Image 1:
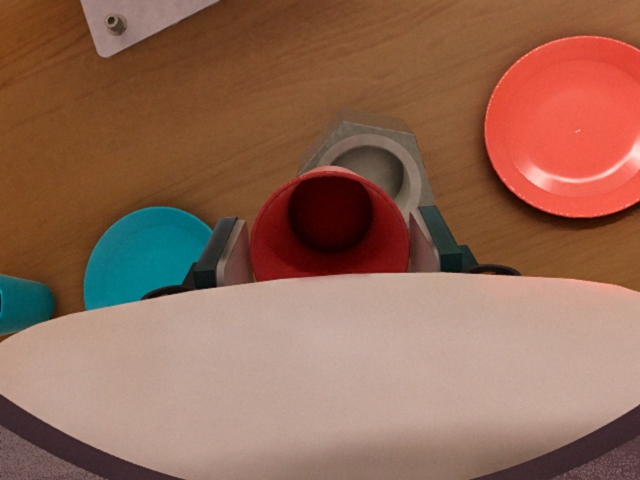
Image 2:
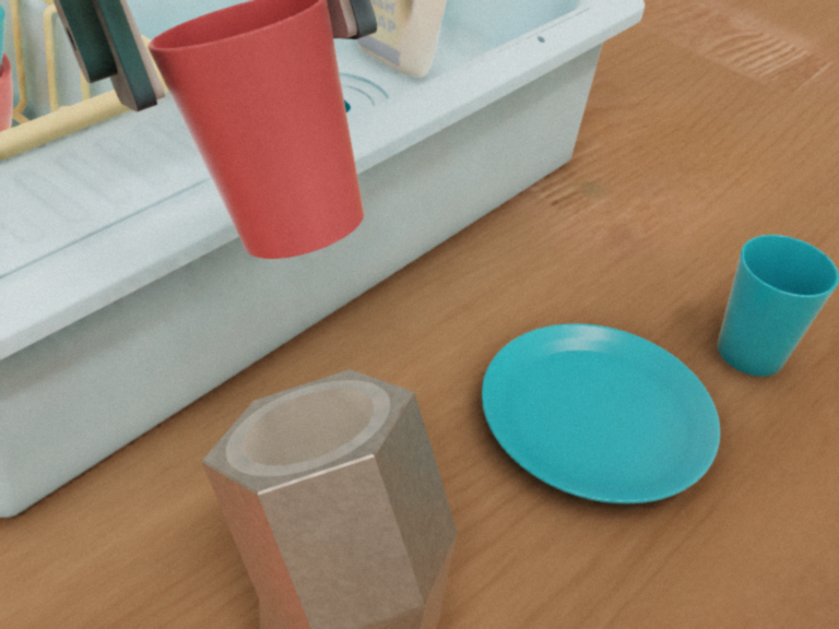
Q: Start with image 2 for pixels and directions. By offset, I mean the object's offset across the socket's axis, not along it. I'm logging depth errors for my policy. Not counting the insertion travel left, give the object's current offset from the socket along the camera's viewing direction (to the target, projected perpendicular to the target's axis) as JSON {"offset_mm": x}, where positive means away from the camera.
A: {"offset_mm": -3.9}

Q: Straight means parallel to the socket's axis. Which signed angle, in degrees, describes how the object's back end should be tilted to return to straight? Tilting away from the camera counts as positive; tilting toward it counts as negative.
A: +5°

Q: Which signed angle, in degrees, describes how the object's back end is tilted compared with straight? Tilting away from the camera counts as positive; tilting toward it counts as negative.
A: -5°

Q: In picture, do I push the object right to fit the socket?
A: No
